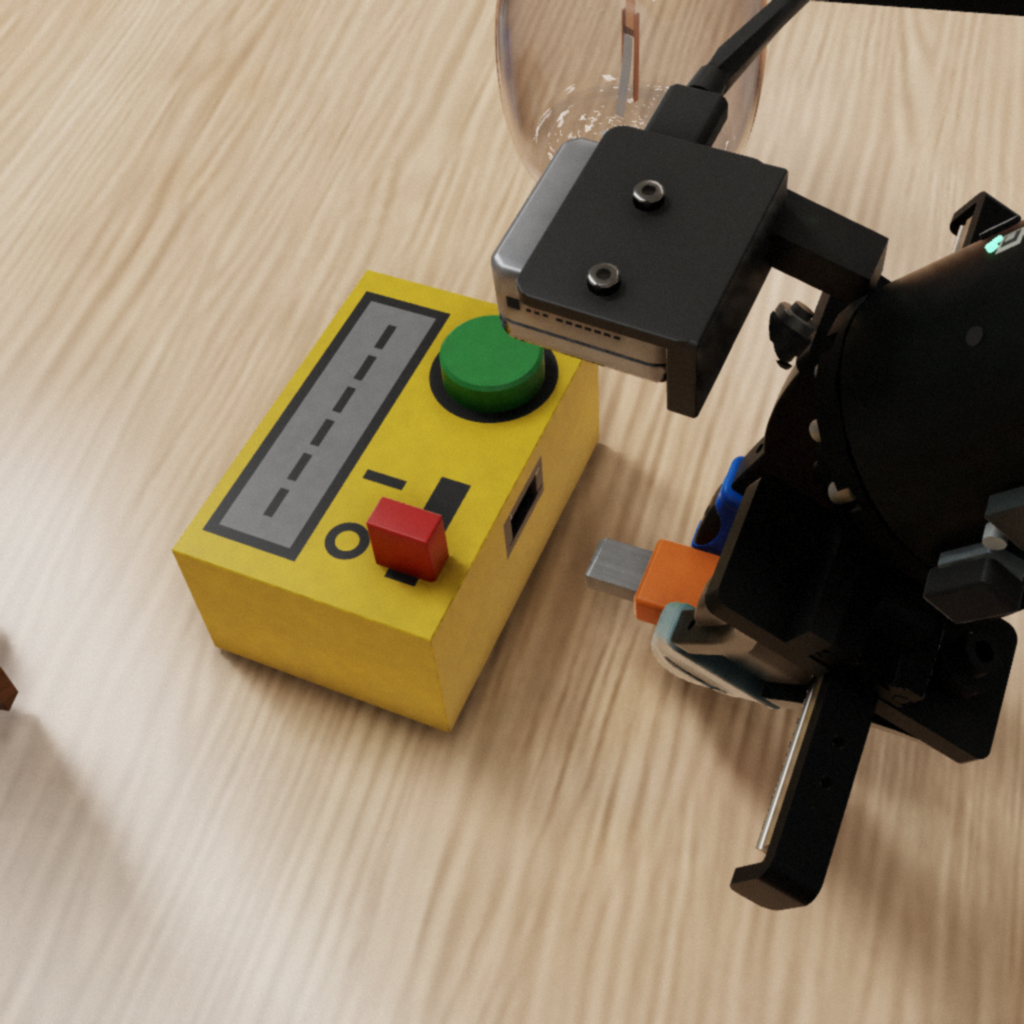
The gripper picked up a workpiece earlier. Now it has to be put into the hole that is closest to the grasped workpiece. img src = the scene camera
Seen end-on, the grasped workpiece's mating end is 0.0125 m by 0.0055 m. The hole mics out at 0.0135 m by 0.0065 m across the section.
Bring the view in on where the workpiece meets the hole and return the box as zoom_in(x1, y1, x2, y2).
zoom_in(450, 390, 760, 700)
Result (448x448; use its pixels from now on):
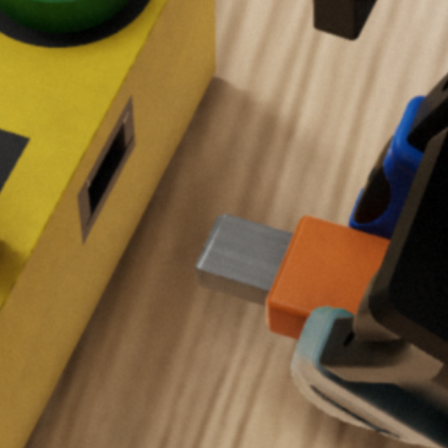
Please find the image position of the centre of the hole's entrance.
(107, 169)
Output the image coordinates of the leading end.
(205, 247)
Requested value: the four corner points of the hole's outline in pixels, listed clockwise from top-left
(122, 125), (124, 152), (92, 213), (89, 187)
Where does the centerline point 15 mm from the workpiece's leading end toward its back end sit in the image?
(288, 272)
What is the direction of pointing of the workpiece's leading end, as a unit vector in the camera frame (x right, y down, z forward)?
[-0.92, -0.27, 0.29]
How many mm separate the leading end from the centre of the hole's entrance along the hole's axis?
21.9 mm
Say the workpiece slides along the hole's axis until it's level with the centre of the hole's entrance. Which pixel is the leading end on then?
(89, 210)
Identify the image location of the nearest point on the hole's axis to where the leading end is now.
(223, 205)
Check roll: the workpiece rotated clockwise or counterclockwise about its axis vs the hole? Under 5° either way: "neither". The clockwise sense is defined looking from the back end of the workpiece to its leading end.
neither
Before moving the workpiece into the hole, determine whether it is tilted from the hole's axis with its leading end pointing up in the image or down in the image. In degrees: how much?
1° down
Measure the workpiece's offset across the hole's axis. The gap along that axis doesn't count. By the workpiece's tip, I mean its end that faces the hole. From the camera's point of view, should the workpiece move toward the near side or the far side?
Toward the far side.
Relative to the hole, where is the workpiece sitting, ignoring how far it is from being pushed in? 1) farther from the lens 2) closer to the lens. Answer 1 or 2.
2
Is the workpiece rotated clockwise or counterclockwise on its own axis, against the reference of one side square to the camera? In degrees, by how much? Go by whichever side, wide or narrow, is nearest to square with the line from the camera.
30° clockwise
